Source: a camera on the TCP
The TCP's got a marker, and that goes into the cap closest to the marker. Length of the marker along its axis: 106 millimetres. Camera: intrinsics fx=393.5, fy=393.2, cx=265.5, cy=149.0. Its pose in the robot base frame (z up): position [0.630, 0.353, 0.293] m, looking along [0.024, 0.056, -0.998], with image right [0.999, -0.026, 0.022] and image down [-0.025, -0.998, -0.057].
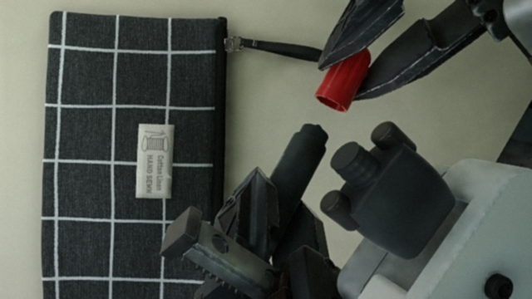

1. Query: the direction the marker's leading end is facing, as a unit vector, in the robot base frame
[0.50, 0.80, -0.33]
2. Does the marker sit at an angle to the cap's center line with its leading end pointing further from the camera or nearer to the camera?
Further
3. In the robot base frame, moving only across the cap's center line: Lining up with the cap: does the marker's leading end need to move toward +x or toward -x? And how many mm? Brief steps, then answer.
Move to the right ≈ -0.1 mm, along [0.87, -0.49, 0.08]
Move further from the camera ≈ -0.7 mm, along [0.08, -0.03, -1.00]
x: -0.1 × 0.87 + -0.7 × 0.08 = -0.1 mm
=> -x, 0.1 mm
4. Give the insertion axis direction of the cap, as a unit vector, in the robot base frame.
[0.49, 0.87, 0.02]
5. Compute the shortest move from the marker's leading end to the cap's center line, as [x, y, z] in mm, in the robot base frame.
[-0.1, 0.1, 0.7]
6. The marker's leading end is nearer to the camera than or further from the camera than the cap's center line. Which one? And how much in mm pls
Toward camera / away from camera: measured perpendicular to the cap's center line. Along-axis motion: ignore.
Hard to tell from this view: probably between 8.0 mm nearer and 2.0 mm further. A closer look or another angle would help.
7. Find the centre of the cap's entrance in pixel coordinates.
(330, 103)
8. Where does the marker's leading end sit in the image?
(319, 125)
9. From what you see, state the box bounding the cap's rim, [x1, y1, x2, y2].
[316, 95, 344, 111]
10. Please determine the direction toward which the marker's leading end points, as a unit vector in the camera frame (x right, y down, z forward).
[0.47, -0.79, 0.39]
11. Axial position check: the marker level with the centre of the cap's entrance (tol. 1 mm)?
No
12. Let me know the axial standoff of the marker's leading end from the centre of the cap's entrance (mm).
12.8 mm
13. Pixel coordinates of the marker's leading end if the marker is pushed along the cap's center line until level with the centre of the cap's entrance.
(330, 104)
